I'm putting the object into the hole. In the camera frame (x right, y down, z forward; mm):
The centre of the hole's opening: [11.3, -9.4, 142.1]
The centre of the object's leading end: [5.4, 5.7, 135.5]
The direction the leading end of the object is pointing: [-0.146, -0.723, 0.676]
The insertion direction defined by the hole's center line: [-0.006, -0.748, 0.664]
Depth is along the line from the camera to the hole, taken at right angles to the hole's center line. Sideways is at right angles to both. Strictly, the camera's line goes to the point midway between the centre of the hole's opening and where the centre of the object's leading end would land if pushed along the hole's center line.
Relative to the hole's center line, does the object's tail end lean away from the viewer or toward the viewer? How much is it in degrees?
toward, 1 degree

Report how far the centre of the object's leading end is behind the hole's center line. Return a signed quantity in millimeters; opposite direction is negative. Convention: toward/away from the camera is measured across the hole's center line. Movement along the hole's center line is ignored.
4.6

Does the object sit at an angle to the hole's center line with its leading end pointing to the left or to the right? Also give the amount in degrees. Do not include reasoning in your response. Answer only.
left, 8 degrees

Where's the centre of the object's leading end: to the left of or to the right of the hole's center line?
left
